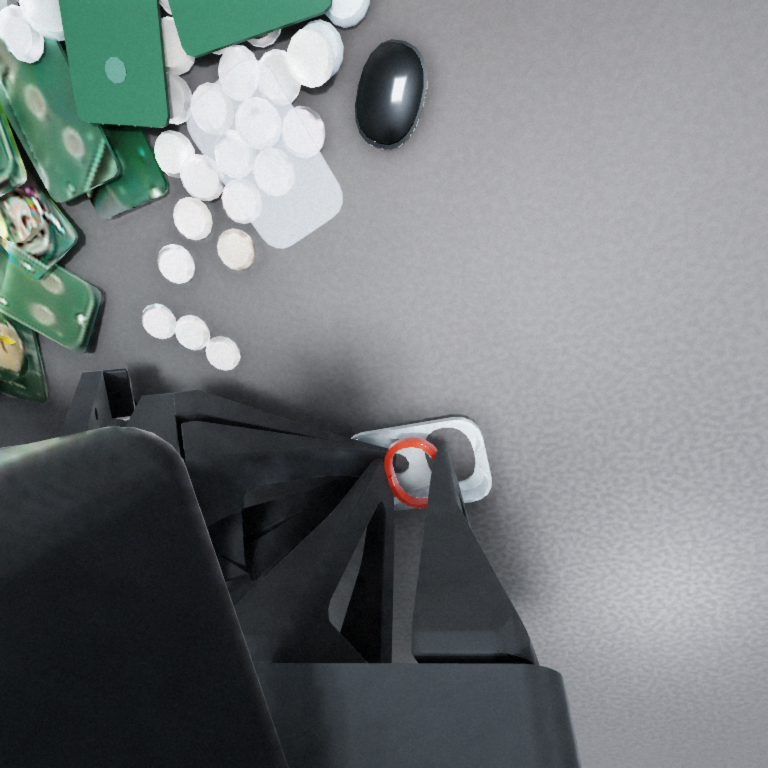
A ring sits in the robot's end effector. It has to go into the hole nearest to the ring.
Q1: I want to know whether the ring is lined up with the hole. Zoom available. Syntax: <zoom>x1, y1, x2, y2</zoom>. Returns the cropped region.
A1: <zoom>300, 340, 540, 580</zoom>
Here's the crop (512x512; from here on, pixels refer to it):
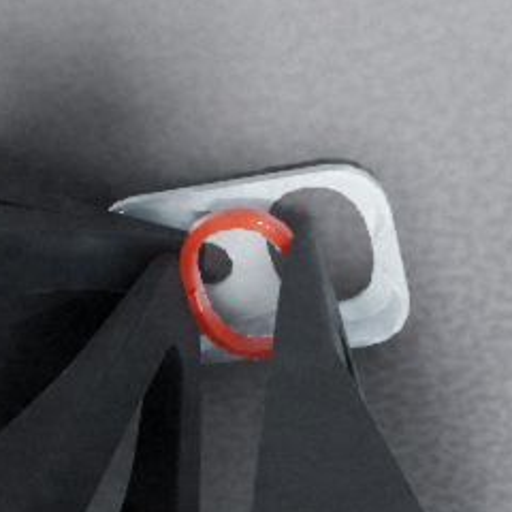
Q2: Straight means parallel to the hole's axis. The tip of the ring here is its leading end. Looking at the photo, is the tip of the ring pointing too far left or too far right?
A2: It's pointing too far right.
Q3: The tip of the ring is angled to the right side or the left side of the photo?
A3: It is angled to the right side.
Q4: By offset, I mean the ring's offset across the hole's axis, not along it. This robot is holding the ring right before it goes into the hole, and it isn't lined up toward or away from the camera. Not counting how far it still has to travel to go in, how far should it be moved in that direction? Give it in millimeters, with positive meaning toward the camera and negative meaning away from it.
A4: -2 mm
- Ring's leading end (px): (249, 278)
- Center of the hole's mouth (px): (249, 273)
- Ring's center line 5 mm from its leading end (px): (244, 294)
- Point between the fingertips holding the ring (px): (243, 267)
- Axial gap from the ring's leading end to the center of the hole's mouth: 5 mm
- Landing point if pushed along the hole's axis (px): (251, 263)
